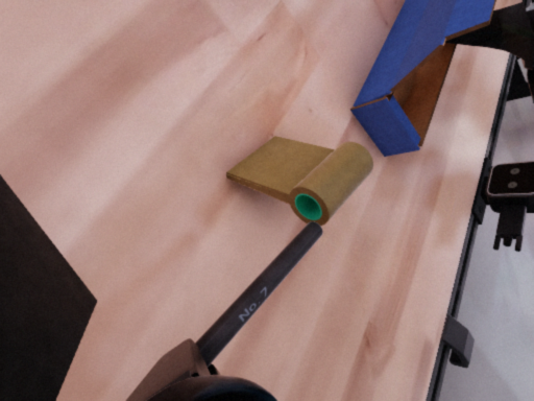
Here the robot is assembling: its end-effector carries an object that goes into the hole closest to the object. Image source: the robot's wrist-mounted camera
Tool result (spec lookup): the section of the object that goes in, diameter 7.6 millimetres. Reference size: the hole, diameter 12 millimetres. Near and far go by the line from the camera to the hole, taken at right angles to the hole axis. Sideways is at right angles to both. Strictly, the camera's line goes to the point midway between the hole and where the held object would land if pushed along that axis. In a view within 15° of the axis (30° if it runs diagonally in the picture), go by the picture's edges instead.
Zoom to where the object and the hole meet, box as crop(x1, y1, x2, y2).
crop(250, 170, 370, 290)
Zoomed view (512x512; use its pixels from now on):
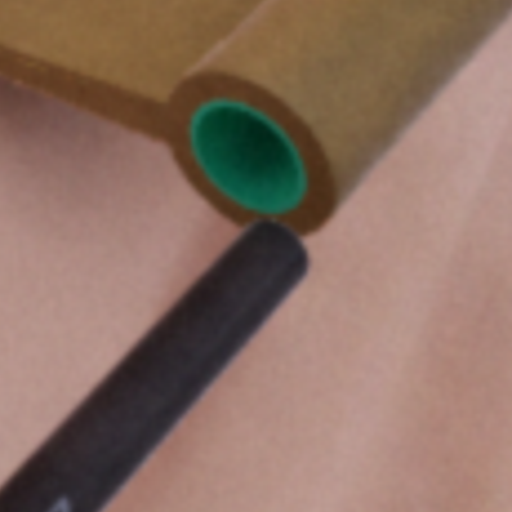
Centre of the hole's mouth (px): (246, 157)
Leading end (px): (287, 238)
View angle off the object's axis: 57 degrees
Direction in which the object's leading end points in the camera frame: [0.63, -0.59, 0.50]
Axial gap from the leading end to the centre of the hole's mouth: 8 mm
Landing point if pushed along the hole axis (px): (333, 188)
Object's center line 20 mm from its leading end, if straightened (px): (162, 376)
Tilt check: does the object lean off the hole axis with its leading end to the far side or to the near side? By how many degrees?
5 degrees to the near side
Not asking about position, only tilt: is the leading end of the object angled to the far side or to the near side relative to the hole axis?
Near side
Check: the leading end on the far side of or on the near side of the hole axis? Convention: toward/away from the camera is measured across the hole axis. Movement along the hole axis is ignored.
Near side
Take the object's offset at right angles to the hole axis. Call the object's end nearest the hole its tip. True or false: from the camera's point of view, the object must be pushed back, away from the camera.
True
